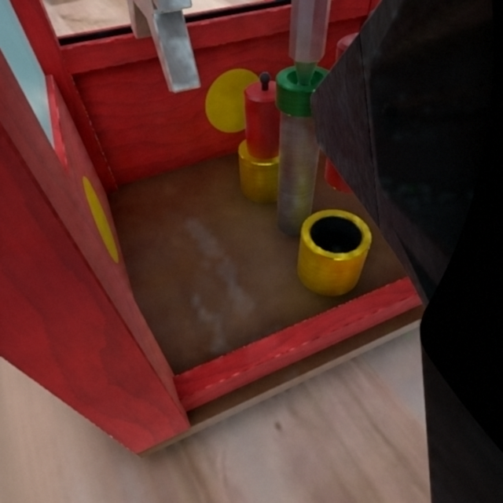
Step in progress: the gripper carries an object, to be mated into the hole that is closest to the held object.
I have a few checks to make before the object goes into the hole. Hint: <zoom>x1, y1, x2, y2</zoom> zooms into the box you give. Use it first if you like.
<zoom>280, 110, 450, 280</zoom>
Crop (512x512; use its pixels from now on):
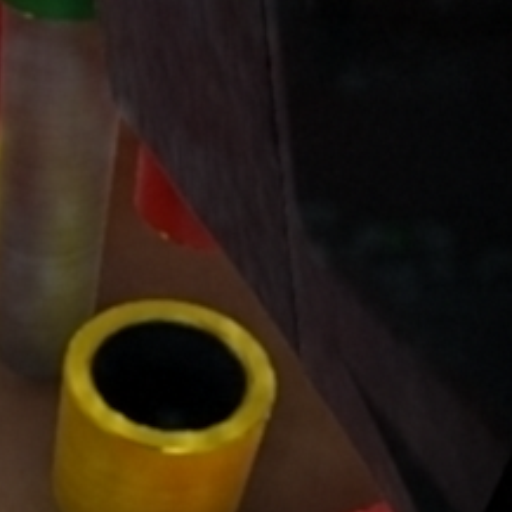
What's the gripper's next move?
Swing the object's back end 3.5 degrees to the right and 4.7 degrees toward the viewer, pivoting on its leading end. Shift the object 1.0 mm to the left and 3.7 mm toward the viewer. Then guide it straight in.
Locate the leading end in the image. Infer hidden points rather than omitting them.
x=217, y=209
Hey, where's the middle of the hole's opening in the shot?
x=169, y=370
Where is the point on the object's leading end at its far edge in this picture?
x=226, y=167
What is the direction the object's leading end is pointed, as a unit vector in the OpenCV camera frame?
[0.06, 0.72, 0.70]
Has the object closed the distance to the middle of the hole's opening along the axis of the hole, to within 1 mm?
No
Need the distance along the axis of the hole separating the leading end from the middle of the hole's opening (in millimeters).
16.8
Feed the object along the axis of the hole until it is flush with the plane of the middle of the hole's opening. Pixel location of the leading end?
x=185, y=346
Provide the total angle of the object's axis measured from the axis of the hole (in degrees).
5.9
